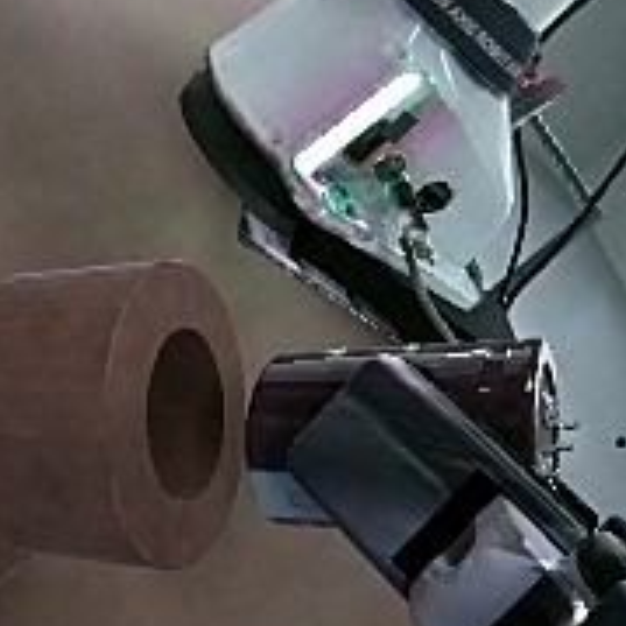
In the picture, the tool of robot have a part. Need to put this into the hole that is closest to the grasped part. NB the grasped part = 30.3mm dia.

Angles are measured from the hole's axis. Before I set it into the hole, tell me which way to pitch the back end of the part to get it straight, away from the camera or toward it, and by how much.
Away from the camera by 9°

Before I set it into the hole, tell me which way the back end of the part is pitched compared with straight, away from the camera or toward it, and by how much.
Toward the camera by 9°

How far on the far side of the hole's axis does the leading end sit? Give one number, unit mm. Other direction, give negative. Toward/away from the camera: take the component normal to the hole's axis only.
1

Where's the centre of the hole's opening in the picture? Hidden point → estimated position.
(189, 415)

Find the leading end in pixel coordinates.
(286, 439)

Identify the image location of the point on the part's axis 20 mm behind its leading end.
(394, 439)

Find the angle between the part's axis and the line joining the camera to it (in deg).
63

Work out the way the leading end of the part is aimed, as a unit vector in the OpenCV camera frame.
[-0.82, 0.09, 0.57]

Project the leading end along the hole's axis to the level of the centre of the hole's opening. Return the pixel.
(191, 438)

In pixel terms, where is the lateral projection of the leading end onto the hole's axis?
(284, 414)
